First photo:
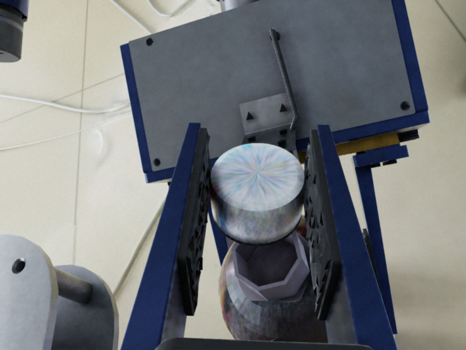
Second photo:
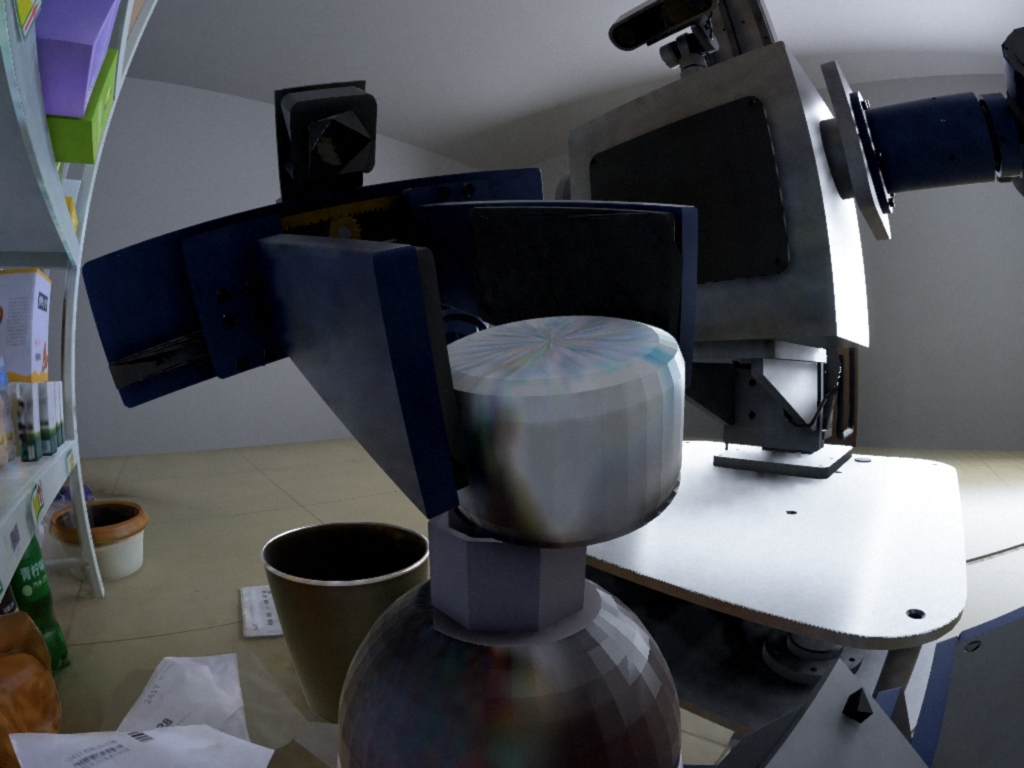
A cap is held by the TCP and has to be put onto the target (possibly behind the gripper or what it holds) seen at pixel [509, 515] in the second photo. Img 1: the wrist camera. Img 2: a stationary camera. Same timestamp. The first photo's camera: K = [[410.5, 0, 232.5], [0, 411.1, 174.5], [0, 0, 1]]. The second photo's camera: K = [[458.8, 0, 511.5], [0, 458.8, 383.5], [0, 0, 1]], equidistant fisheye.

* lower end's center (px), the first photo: (256, 208)
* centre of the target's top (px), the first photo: (265, 253)
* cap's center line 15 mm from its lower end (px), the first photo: (256, 179)
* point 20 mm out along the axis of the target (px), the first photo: (249, 232)
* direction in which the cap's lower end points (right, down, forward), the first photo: [0.04, 0.69, 0.73]
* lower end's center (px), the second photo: (563, 470)
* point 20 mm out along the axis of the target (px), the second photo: (508, 393)
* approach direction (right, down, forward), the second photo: [0.01, 1.00, 0.02]
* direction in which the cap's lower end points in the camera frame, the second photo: [0.12, 0.93, 0.35]
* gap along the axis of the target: 10 mm
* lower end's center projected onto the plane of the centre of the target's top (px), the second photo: (561, 537)
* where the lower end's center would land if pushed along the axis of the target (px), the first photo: (263, 219)
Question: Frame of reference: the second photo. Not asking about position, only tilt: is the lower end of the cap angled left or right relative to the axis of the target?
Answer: right
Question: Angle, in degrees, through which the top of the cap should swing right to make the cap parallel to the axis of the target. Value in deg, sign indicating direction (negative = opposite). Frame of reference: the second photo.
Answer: +5
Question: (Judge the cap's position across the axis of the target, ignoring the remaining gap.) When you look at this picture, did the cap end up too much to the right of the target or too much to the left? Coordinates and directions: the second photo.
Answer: right
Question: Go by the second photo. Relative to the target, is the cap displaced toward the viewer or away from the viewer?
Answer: Toward the viewer
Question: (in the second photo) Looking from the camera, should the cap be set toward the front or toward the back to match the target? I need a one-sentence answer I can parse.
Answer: It should be set toward the back.
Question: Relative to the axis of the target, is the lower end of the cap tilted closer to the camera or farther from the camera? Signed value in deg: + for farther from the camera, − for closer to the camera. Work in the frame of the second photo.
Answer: +20
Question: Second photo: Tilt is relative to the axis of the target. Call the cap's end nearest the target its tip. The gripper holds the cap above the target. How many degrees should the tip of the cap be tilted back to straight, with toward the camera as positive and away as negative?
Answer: +20°
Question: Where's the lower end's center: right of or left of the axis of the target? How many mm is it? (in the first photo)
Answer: 0 mm
